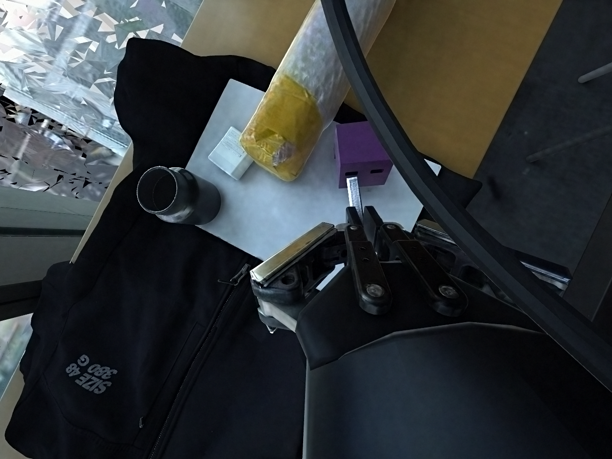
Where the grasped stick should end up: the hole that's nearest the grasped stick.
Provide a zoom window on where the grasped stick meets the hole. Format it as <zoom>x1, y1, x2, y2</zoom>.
<zoom>300, 150, 400, 250</zoom>
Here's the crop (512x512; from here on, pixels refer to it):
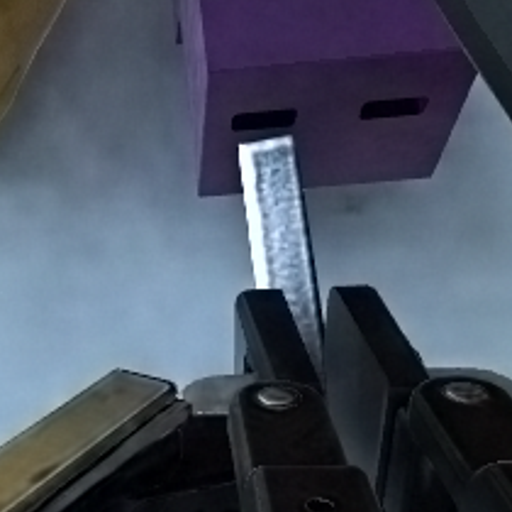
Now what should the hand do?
Twist the grasped stick 11 degrees clockwise, as seen from its tail end. Then guide it straight in.
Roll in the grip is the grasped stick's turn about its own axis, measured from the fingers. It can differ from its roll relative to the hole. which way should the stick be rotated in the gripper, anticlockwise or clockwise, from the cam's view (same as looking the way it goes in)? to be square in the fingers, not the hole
clockwise
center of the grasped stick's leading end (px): [266, 142]
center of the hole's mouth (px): [263, 120]
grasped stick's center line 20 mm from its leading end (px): [278, 234]
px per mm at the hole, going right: 5.5
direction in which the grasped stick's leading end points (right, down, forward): [-0.02, -0.92, 0.38]
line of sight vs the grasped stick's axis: 54 degrees
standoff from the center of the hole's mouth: 5.1 mm
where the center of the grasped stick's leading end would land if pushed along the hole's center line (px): [263, 119]
